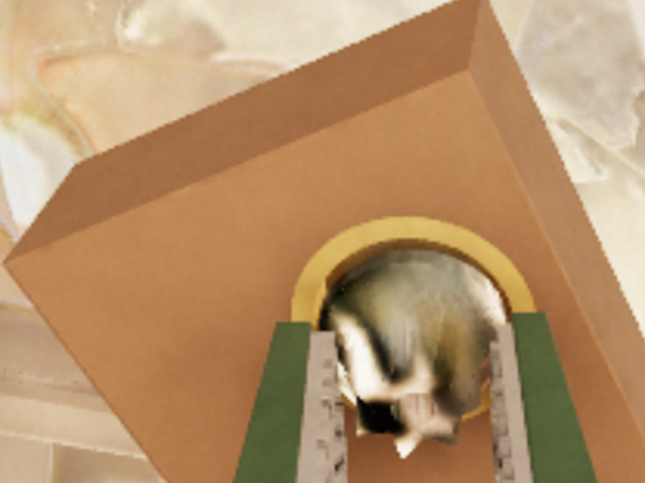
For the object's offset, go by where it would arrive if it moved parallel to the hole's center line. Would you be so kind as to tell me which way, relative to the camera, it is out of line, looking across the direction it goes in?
Toward the camera
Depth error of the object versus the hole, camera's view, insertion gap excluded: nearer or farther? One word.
nearer
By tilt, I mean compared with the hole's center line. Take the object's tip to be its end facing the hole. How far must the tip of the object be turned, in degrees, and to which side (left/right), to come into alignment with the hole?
7 degrees, right
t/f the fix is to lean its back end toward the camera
true
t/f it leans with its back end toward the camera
false
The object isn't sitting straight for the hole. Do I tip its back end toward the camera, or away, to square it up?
Toward
